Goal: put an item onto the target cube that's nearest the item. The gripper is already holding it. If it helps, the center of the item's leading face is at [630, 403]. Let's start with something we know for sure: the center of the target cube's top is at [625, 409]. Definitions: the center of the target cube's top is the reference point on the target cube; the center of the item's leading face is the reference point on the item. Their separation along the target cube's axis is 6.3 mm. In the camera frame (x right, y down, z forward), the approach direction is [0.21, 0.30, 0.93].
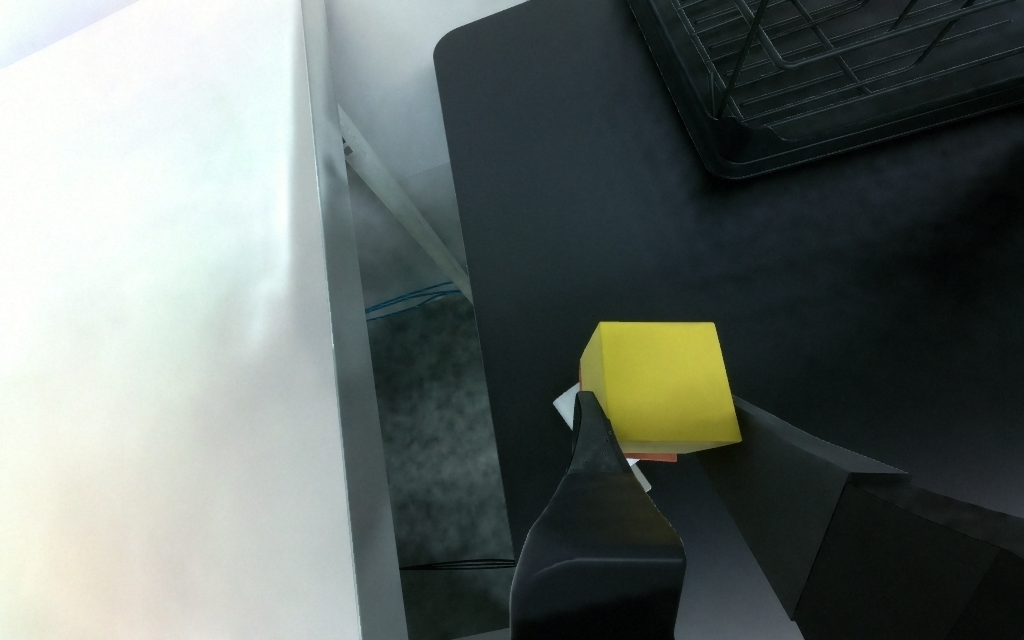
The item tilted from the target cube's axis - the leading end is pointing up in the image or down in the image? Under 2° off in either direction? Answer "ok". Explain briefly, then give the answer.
Leading end at [630, 403]
30 mm back along its center line: [659, 381]
If it were straight, that would be at [639, 394]
The difference has a component of 13.5 px up in the image
At about 3.53 px/mm, that's 13.5 / 3.53 = 3.8 mm
Its rear end leans asin(3.8 / 30) = 7° that way, so its leading end points down in the image
So: Down
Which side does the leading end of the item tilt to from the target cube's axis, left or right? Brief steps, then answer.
Leading end at [630, 403]
30 mm back along its center line: [659, 381]
If it were straight, that would be at [639, 394]
The difference has a component of 21.4 px right
At about 3.66 px/mm, that's 21.4 / 3.66 = 5.8 mm
Its rear end leans asin(5.8 / 30) = 11° that way, so its leading end points left
So: Left
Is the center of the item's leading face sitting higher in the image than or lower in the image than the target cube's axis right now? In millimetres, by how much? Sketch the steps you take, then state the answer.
Leading end at [630, 403], target cube at [625, 409]
Gap along the axis ≈ 6.3 mm
Pushed straight on, it lands at [628, 404]
Its miss has a component of 4.8 px up in the image
Scale that way ≈ 2.71 px/mm
Offset = 4.8 / 2.71 = 1.8 mm
So: Higher, 1.8 mm
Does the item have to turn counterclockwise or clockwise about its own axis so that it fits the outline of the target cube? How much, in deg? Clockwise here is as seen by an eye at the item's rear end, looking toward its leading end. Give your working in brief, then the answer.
Across its leading end, its midline runs from [624, 358] to [636, 453]
Matched to the target cube, that would run from [627, 358] to [633, 453]
So it's rolled about 4° counterclockwise
So: Clockwise, 4°
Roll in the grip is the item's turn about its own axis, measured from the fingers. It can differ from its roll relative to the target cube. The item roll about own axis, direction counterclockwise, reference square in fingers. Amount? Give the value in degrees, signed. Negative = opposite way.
0
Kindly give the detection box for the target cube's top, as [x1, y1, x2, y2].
[578, 362, 678, 462]
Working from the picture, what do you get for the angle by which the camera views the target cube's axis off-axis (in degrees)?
6°
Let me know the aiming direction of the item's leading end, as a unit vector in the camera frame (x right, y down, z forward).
[0.02, 0.42, 0.91]
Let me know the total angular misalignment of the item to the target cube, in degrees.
13°
